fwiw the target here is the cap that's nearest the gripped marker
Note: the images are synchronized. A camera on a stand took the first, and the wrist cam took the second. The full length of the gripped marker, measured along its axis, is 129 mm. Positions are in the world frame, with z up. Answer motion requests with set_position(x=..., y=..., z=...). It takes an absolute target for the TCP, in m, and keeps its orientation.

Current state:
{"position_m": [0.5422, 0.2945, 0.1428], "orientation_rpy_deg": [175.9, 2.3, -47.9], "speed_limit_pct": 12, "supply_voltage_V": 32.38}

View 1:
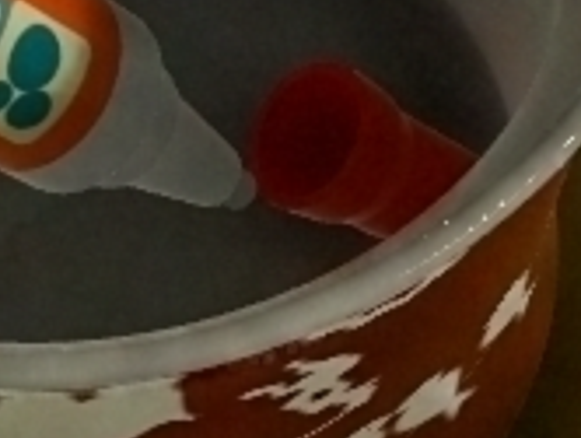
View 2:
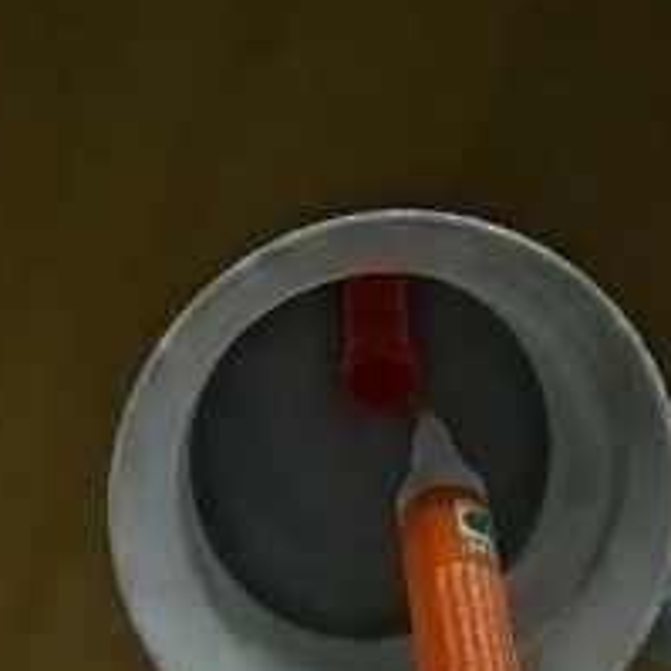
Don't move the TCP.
set_position(x=0.5422, y=0.2945, z=0.1428)
